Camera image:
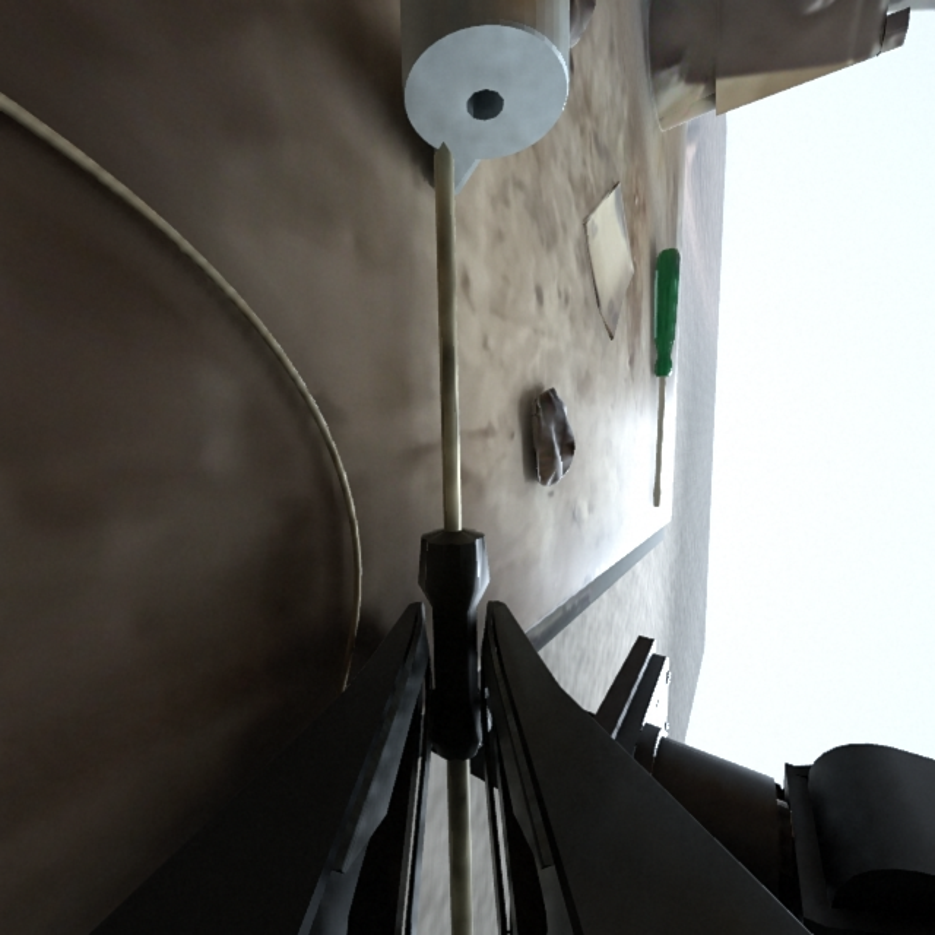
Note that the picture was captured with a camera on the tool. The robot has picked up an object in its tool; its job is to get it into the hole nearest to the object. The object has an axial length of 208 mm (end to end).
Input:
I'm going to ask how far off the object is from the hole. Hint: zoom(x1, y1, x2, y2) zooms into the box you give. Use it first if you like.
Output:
zoom(320, 90, 540, 310)
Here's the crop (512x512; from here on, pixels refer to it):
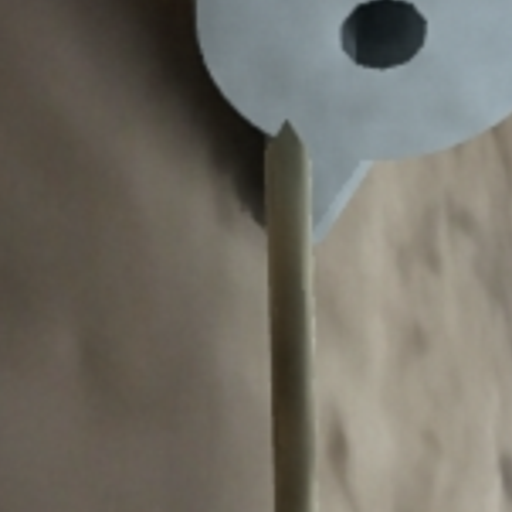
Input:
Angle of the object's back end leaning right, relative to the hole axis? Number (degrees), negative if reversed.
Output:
0.0
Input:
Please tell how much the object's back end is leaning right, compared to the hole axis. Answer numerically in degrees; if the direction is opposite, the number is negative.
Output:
0.0
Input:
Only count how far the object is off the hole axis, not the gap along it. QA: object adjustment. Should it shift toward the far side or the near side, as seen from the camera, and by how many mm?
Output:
Near side, 1.7 mm
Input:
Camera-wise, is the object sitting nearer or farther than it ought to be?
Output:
farther
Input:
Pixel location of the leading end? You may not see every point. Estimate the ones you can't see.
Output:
[286, 118]
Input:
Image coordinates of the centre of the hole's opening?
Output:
[383, 35]
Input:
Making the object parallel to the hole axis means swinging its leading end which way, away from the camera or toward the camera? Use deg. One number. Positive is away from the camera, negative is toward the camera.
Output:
+1.1
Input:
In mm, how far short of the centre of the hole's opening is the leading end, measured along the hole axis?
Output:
5.1 mm
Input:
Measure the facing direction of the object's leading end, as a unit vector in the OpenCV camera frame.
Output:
[-0.02, -0.99, -0.11]
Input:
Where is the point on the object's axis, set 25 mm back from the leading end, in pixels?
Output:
[293, 427]
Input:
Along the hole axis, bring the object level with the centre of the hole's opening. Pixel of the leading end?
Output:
[285, 53]
